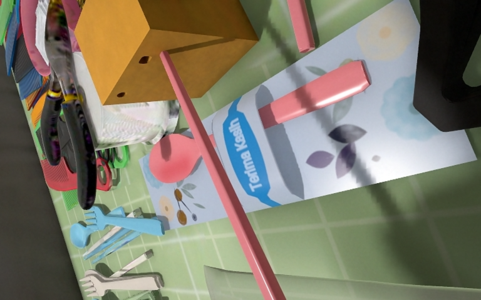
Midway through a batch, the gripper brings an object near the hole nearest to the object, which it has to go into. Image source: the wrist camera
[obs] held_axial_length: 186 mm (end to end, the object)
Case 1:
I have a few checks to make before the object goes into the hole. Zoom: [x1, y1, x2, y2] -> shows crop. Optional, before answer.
[100, 40, 200, 140]
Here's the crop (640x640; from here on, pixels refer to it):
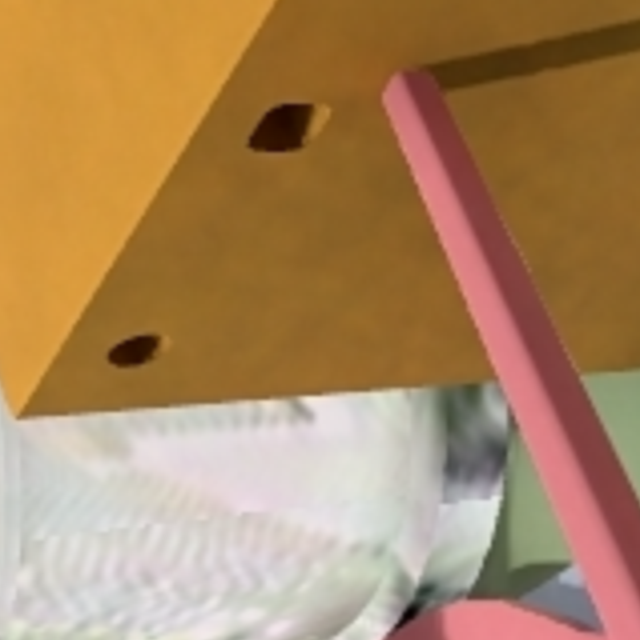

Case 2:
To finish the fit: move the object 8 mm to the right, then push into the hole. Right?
Not yet. That move goes the wrong way. Swing the object's tail end 6° away from the viewer, pivoting on its leading end. Shift the object 8 mm to the left. Then push it straight in.
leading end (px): (407, 87)
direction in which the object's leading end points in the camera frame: [-0.42, -0.87, 0.26]
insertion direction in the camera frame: [-0.41, -0.90, 0.16]
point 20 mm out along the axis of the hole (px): (404, 397)
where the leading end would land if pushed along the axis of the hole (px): (406, 84)
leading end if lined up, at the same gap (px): (290, 131)
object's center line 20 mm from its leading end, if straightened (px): (524, 353)
